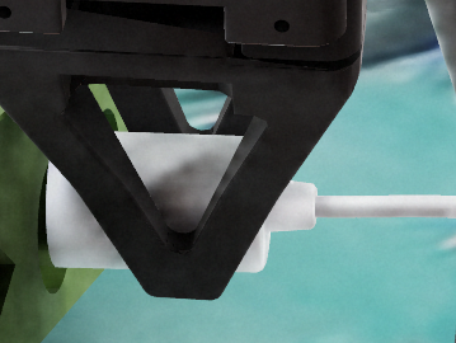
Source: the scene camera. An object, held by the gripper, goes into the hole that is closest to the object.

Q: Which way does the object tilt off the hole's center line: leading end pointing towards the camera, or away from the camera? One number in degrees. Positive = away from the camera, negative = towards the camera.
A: -5
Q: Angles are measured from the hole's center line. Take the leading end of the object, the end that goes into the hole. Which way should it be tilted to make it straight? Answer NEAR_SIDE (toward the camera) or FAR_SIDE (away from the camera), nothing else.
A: FAR_SIDE
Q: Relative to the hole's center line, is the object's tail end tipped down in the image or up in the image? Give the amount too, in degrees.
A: 0°
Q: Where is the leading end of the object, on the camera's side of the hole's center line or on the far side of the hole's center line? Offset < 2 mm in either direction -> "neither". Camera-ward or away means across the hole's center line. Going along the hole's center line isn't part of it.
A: camera's side
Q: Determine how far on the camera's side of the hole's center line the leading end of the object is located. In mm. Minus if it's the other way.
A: 7.0
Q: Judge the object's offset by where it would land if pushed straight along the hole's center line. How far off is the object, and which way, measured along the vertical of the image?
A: 5.1 mm toward the top
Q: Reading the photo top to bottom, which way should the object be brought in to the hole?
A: Toward the bottom
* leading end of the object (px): [57, 198]
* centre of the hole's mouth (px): [55, 224]
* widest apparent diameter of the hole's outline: 140 px
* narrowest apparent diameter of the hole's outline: 34 px
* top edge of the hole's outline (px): [57, 154]
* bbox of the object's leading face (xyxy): [45, 129, 69, 267]
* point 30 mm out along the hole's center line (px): [204, 229]
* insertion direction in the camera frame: [-0.97, -0.04, 0.23]
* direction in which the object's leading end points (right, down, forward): [-0.99, -0.03, 0.15]
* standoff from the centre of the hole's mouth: 2.1 mm
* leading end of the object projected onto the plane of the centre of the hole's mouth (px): [47, 198]
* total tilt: 5°
